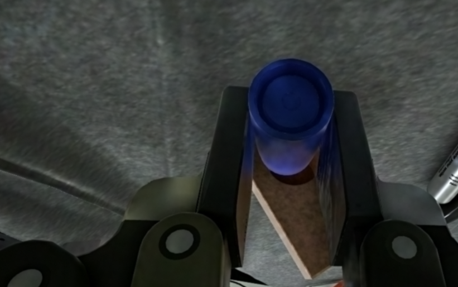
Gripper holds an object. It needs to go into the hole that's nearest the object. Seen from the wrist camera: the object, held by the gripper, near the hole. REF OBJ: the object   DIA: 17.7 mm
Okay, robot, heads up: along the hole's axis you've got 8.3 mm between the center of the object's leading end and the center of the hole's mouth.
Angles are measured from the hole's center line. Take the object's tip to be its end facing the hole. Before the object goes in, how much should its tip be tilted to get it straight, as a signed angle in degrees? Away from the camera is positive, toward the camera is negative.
-8°
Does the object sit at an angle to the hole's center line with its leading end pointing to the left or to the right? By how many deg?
Left, 1 degree
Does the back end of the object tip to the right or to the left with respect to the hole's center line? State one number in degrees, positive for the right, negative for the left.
1
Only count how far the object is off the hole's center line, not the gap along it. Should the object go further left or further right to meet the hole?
right
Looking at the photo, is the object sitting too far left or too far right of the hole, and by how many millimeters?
Too far left, 2.9 mm
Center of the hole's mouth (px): x=294, y=157
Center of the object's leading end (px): x=286, y=149
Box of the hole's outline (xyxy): [265, 131, 322, 185]
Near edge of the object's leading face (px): x=284, y=175
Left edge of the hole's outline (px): x=266, y=155
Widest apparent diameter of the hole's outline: 57 px
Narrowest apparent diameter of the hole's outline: 53 px
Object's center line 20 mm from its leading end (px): x=288, y=133
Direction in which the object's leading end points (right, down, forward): [-0.07, 0.16, 0.98]
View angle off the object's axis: 12 degrees
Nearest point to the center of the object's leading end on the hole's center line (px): x=295, y=149
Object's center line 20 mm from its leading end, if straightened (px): x=287, y=122
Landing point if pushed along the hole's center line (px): x=286, y=157
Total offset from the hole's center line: 2.9 mm
